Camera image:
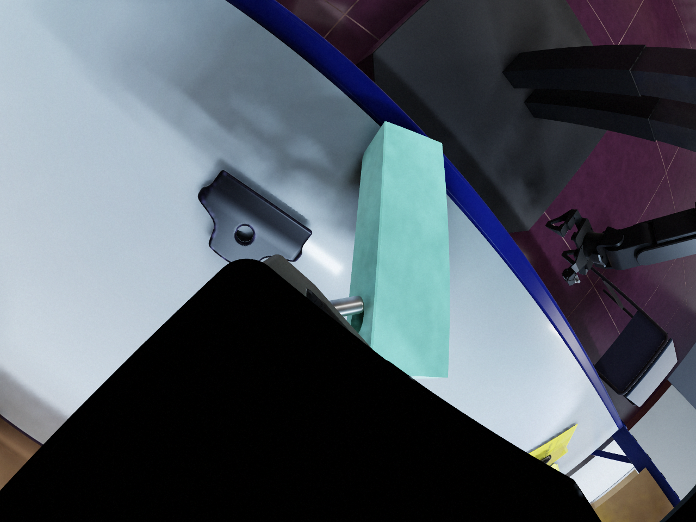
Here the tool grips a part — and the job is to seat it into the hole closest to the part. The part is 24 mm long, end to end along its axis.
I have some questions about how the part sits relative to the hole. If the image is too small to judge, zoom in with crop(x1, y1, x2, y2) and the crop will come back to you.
crop(320, 240, 430, 350)
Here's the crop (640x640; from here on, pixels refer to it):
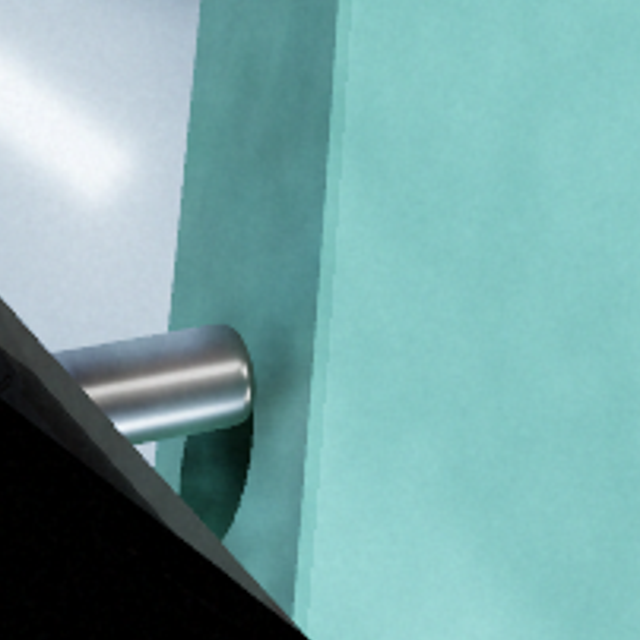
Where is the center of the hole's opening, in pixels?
[214, 458]
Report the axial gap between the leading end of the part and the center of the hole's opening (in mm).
1 mm
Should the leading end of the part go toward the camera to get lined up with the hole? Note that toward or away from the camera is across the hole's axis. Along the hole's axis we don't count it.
no
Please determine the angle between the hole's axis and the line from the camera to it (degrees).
70 degrees
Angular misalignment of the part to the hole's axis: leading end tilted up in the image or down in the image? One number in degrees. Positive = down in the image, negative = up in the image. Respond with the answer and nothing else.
-20
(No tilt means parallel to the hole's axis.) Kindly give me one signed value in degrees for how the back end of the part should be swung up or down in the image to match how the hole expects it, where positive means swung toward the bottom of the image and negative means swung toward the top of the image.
-20°
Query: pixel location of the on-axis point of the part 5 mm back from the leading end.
[140, 390]
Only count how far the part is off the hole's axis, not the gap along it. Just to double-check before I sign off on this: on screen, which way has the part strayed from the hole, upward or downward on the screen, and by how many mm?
Upward, 4 mm
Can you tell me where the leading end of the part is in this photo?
[240, 371]
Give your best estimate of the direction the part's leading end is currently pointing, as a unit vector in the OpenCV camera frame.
[0.93, -0.13, 0.34]
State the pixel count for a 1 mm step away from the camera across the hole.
6.9
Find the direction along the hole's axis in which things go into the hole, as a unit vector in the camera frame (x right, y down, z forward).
[0.94, 0.21, 0.28]
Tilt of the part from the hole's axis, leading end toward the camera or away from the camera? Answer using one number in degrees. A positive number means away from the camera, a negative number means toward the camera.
2
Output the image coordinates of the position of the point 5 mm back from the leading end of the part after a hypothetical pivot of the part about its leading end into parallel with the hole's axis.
[139, 353]
